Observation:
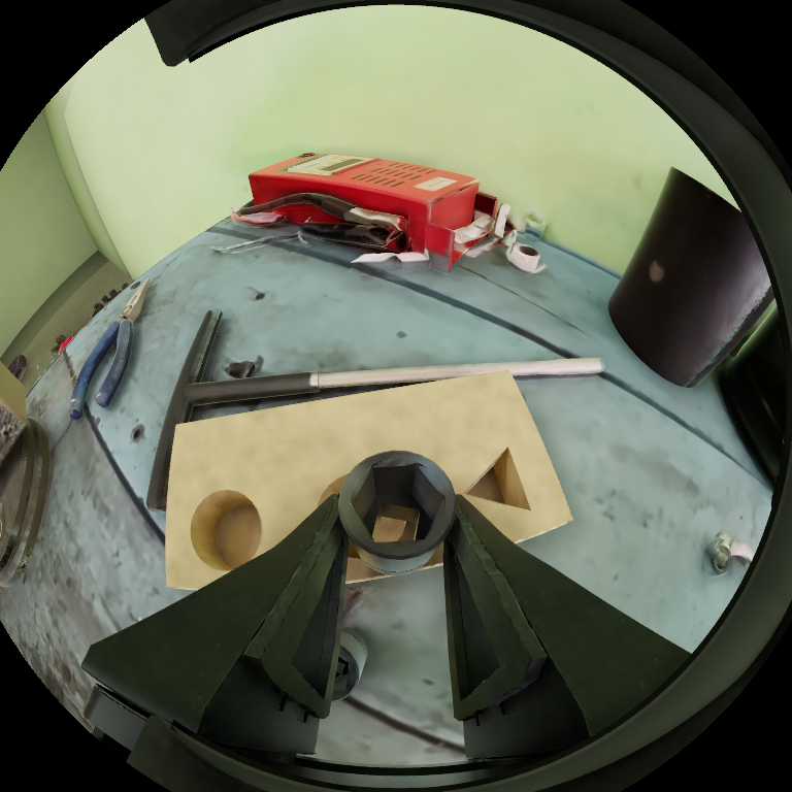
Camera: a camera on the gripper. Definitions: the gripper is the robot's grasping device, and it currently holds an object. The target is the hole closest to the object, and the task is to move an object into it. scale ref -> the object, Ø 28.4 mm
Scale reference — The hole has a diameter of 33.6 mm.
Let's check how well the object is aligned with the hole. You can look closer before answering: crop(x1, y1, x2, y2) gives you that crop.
crop(250, 430, 550, 730)
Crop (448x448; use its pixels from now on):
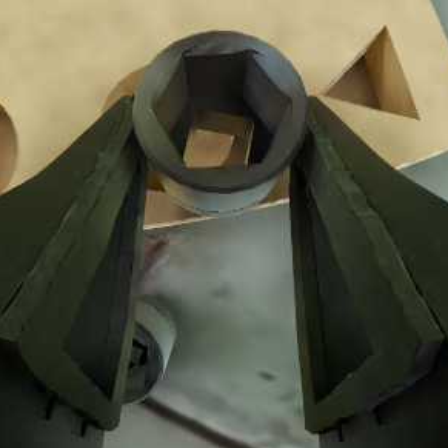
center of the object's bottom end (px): [218, 158]
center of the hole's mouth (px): [166, 125]
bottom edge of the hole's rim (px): [164, 192]
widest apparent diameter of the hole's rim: 135 px
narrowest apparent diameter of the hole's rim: 129 px
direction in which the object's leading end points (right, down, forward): [-0.01, 0.63, 0.78]
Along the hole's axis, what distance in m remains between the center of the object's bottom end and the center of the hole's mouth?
Unclear when looking along the axis: about 0.0010 to 0.0140 m. A side view would settle it.
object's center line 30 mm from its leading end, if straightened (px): [219, 135]
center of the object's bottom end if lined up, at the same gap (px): [164, 121]
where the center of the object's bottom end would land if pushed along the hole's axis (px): [217, 161]
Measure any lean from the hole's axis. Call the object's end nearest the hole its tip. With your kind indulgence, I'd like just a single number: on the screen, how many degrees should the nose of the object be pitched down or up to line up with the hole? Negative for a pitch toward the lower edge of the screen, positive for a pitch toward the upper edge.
+5°
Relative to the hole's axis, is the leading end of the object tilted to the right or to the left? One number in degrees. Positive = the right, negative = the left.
0
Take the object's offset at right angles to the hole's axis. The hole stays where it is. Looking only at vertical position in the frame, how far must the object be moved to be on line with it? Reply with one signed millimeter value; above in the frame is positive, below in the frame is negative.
+8.9 mm
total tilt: 5°
